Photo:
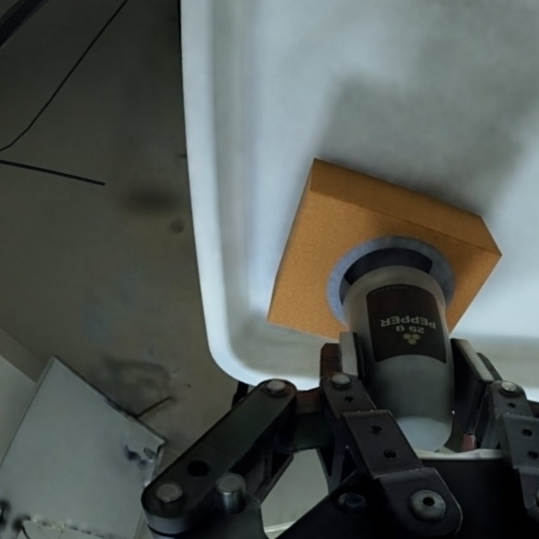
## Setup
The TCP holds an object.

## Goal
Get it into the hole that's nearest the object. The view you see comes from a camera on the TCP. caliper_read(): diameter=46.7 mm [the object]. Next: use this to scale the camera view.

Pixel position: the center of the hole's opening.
(391, 292)
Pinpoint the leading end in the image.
(393, 307)
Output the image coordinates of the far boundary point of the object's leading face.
(398, 343)
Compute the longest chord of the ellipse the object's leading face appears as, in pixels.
101 px
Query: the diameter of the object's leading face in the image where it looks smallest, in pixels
78 px
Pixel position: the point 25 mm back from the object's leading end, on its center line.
(399, 346)
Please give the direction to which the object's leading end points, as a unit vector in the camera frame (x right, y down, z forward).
[0.05, -0.65, 0.76]
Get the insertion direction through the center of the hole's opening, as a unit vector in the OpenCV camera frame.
[0.05, -0.65, 0.76]
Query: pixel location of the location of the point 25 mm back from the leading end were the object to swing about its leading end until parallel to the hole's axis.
(399, 346)
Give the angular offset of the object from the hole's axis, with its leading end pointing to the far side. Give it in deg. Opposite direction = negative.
0
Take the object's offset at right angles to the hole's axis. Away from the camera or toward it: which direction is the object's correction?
Toward the camera.
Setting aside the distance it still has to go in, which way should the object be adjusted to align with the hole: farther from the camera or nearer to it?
Nearer
